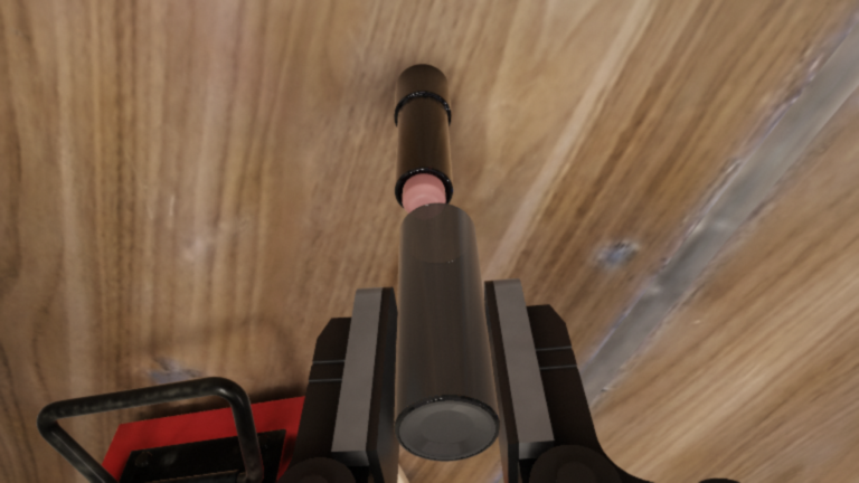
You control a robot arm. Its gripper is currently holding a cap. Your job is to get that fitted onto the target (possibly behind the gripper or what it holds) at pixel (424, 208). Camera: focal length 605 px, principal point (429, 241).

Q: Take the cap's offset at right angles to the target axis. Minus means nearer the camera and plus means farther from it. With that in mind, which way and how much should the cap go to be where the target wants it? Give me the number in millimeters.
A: +2 mm

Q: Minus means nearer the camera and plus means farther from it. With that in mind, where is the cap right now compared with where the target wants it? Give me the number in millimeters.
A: -2 mm

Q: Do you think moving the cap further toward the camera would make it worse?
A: Yes

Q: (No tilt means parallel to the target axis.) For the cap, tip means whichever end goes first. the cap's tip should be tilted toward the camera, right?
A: yes

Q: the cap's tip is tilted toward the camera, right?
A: no

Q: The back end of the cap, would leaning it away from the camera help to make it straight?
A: Yes

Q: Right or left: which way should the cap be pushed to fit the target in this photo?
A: It should be pushed to the left.

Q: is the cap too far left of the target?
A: no
